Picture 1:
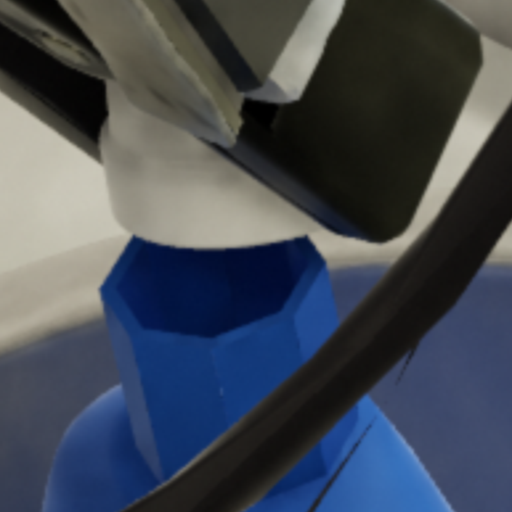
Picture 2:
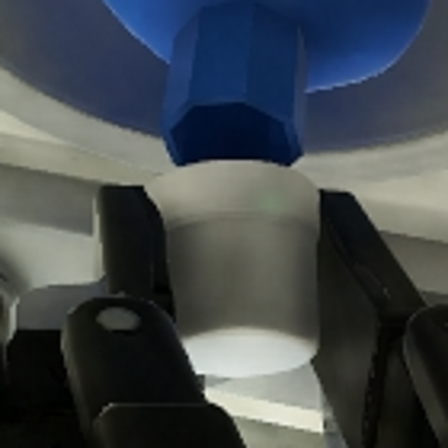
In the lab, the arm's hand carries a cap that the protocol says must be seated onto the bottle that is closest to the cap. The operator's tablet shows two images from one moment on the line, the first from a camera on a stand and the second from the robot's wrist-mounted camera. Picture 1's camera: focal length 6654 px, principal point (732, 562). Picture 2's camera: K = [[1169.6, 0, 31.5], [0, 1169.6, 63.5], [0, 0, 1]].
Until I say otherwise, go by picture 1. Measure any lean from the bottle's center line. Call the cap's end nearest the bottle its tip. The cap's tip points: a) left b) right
a

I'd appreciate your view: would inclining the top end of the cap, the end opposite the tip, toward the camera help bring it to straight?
Yes
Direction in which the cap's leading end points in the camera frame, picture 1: [0.11, 0.89, 0.44]

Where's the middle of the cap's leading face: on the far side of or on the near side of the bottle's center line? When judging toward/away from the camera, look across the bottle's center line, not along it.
Far side

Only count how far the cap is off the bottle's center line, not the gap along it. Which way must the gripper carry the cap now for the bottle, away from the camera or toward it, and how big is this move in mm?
Toward the camera, 5.5 mm.
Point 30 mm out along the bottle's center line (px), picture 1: (149, 9)
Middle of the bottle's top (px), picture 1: (212, 275)
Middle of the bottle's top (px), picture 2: (230, 142)
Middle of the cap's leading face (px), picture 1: (253, 191)
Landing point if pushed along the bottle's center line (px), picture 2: (230, 176)
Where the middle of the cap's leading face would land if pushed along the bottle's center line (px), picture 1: (260, 224)
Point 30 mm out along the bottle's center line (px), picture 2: (210, 326)
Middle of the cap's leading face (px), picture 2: (227, 197)

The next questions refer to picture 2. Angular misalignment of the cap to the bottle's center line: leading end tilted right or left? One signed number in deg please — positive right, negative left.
-9

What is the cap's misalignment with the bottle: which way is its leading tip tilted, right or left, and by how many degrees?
Left, 9 degrees
